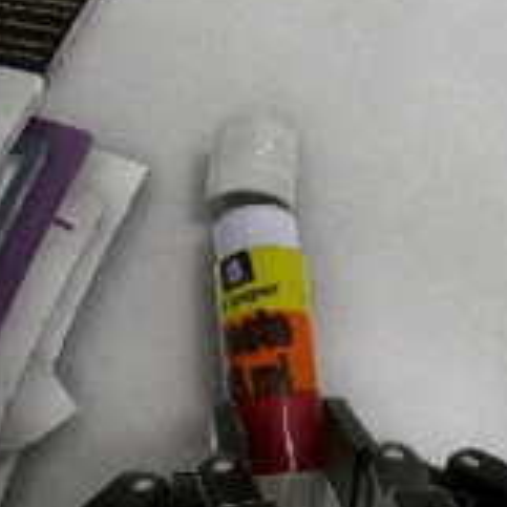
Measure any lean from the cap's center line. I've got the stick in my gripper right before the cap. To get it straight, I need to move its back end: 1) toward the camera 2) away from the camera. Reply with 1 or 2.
2

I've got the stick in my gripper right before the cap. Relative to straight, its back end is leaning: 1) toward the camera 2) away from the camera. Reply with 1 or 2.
1

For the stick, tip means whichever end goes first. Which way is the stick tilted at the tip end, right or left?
Left

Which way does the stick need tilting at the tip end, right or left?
Right

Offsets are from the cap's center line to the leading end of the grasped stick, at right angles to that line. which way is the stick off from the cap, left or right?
right

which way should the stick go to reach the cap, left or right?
left

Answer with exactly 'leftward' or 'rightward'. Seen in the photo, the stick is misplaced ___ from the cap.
rightward
